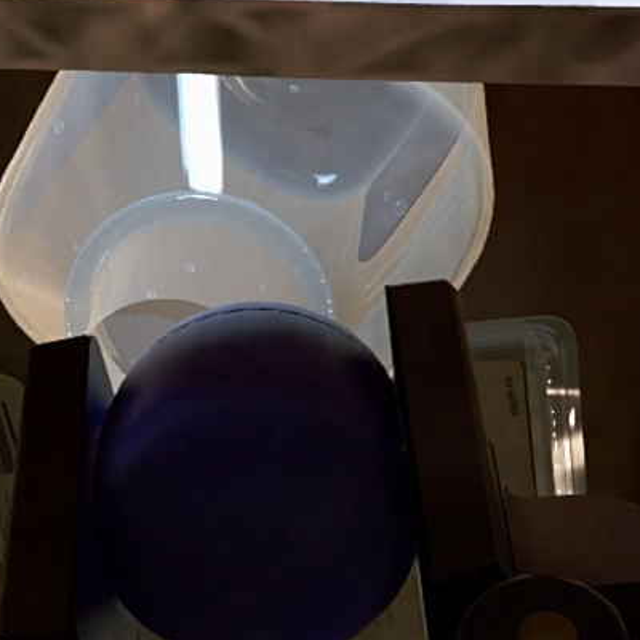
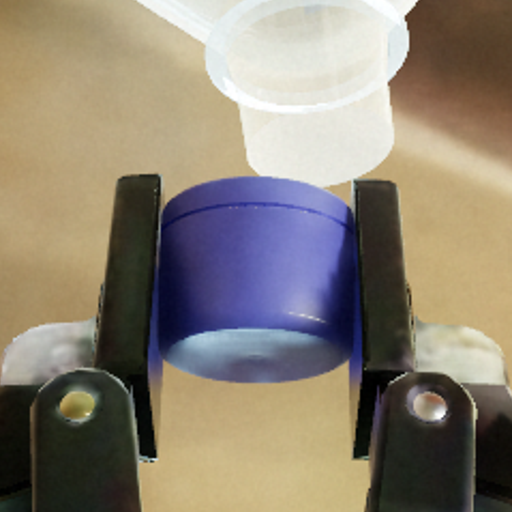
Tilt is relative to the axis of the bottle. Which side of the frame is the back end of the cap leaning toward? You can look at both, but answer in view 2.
Left
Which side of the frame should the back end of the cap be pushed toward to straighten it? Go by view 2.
Right
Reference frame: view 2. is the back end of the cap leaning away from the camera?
yes
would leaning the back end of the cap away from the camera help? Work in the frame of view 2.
no
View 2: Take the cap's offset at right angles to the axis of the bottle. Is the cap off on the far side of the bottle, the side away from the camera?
No
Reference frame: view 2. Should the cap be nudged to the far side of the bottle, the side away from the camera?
Yes
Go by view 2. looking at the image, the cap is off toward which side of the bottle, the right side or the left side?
the left side
